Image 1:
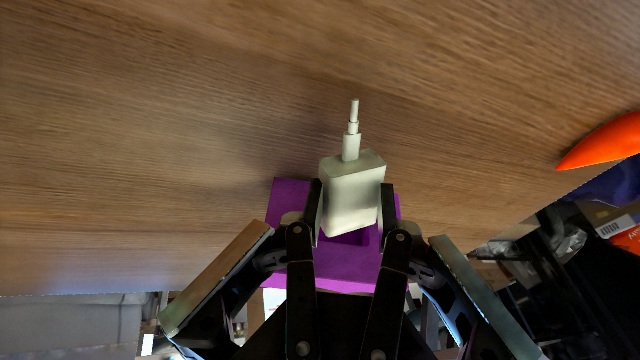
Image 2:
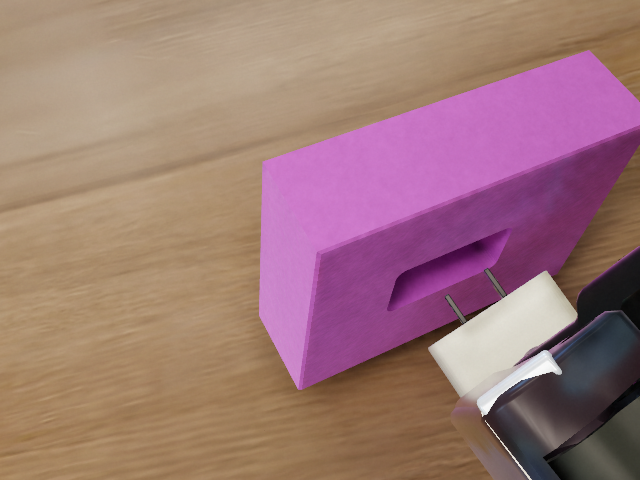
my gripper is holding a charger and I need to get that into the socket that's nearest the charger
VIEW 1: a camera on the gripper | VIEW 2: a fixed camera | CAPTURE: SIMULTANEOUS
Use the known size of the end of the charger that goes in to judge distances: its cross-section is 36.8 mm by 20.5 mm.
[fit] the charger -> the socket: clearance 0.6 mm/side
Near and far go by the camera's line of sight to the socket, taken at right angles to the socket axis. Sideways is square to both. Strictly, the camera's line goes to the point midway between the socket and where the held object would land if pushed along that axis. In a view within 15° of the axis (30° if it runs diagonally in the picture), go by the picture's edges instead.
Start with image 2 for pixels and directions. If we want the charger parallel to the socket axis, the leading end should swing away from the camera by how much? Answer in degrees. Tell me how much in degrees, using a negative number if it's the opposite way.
16

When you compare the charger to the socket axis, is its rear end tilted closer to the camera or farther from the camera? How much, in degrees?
16° farther

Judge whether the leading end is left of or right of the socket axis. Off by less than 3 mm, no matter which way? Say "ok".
ok

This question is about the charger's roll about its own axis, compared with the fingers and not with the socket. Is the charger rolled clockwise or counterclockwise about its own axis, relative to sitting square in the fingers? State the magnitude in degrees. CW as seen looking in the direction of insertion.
30° counterclockwise

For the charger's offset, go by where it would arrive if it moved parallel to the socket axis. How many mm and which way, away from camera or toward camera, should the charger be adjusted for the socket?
3.1 mm away from the camera.

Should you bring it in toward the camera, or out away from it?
Out away from it

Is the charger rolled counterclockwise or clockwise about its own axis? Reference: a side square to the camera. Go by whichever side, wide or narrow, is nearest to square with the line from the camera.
clockwise

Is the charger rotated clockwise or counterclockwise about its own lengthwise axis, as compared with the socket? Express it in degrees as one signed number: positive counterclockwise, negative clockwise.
26

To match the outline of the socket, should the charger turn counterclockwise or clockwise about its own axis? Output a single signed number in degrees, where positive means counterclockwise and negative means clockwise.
-26
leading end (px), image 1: (345, 229)
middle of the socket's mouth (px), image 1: (343, 230)
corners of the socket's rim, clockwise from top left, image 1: (318, 213), (368, 220), (369, 247), (315, 240)
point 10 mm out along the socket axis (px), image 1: (346, 223)
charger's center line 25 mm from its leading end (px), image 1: (347, 202)
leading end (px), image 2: (465, 282)
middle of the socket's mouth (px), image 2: (449, 270)
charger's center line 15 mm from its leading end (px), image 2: (498, 329)
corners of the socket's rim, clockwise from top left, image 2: (397, 274), (515, 224), (494, 266), (385, 314)
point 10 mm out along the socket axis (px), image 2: (469, 298)
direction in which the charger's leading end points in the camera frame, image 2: [-0.54, -0.82, 0.21]
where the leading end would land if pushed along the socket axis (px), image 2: (452, 263)
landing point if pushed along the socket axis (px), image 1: (343, 234)
